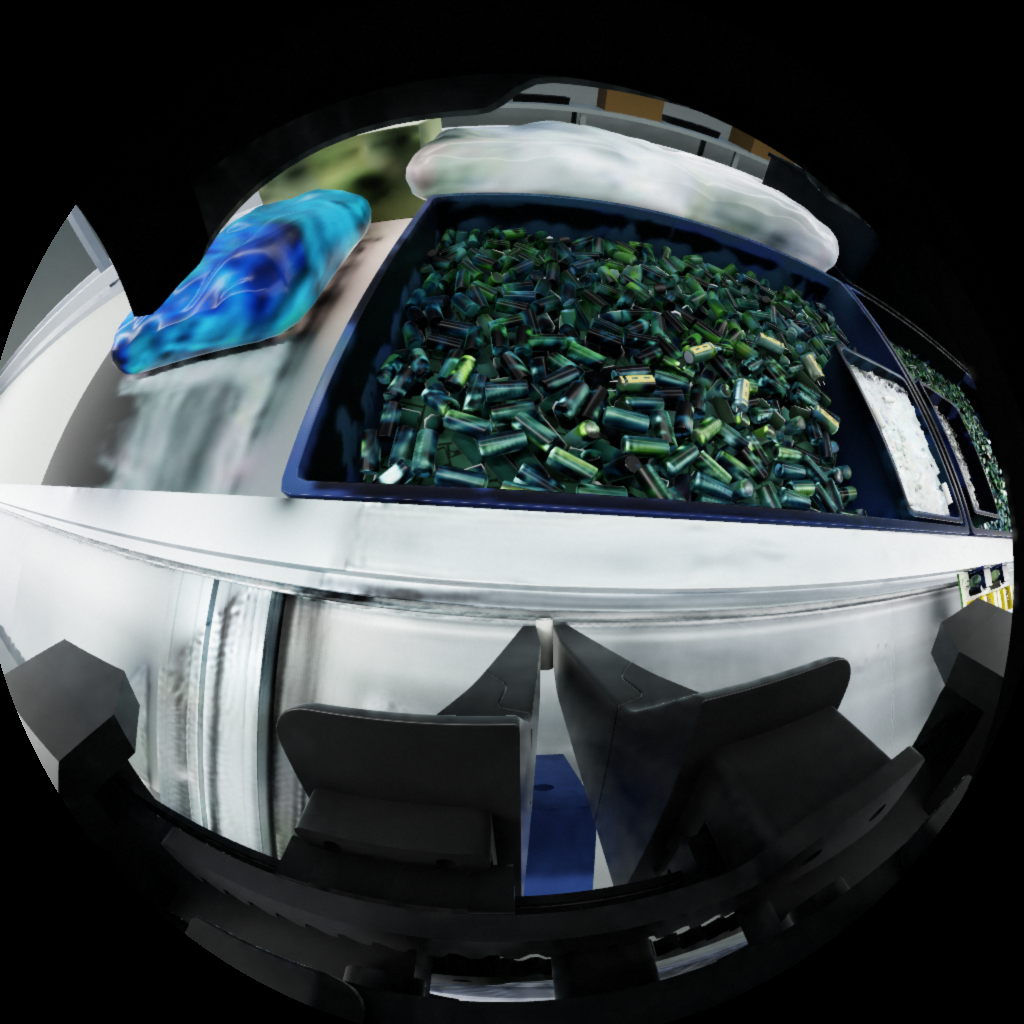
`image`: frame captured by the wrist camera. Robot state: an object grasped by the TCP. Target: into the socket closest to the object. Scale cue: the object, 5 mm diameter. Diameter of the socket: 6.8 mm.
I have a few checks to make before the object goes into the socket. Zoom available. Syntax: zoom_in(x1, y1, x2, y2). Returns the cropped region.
zoom_in(340, 560, 660, 880)
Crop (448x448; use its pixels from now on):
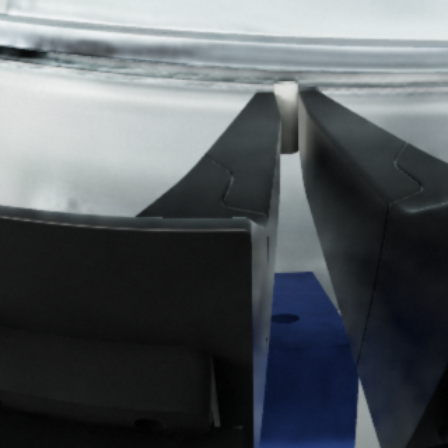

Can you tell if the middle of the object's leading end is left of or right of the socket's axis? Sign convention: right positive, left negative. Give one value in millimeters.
+1

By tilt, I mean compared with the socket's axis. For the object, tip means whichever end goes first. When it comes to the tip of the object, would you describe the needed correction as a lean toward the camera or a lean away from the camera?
Toward

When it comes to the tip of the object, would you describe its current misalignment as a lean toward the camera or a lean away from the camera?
Away

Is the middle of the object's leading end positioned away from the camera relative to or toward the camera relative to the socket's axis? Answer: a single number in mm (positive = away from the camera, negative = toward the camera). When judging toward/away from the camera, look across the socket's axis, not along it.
-5

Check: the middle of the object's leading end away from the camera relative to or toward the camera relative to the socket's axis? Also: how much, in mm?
toward, 5 mm

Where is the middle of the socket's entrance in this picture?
[284, 318]

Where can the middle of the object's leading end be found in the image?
[287, 151]

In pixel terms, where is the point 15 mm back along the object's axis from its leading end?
[285, 83]

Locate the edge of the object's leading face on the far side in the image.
[286, 147]

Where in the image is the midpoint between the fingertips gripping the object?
[281, 114]

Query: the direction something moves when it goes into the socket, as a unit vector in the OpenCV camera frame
[0.00, 0.92, -0.39]

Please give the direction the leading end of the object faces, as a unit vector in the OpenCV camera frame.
[0.03, 0.99, -0.13]

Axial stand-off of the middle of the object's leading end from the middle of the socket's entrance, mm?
40 mm

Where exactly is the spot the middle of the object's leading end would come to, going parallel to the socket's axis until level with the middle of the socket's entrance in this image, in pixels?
[287, 325]

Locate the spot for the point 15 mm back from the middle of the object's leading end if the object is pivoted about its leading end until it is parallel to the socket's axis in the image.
[286, 82]

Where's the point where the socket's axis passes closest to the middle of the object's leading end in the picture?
[284, 150]

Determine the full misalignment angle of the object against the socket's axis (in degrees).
16°
